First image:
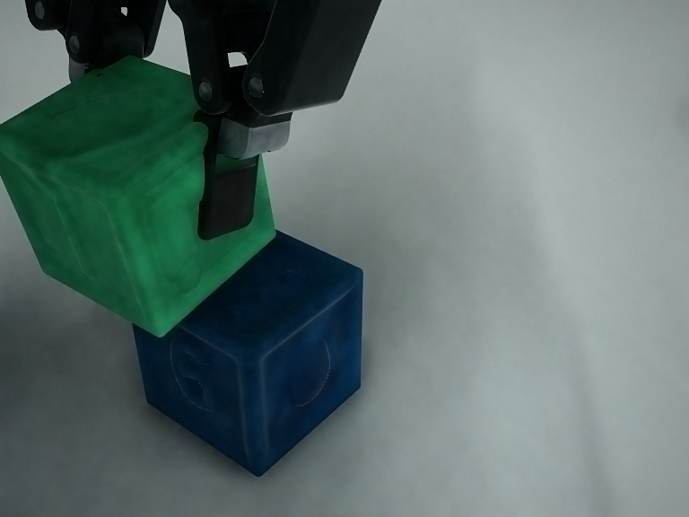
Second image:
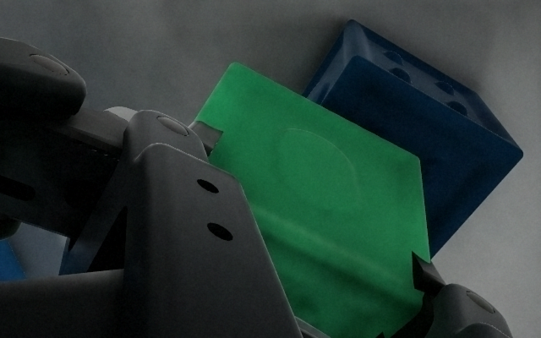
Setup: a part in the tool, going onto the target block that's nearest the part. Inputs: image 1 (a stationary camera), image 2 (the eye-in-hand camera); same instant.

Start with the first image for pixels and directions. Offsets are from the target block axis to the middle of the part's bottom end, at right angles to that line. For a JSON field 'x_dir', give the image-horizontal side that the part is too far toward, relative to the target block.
left
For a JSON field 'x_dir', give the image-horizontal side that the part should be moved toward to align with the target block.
right
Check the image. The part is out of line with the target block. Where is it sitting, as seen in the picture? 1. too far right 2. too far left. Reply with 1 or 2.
2
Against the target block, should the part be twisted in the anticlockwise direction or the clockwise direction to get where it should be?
clockwise
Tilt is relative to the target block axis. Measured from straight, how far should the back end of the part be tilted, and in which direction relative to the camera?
6°, away from the camera
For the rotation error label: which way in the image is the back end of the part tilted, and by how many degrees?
Left, 6°
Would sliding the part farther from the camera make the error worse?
Yes
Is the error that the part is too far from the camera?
Yes
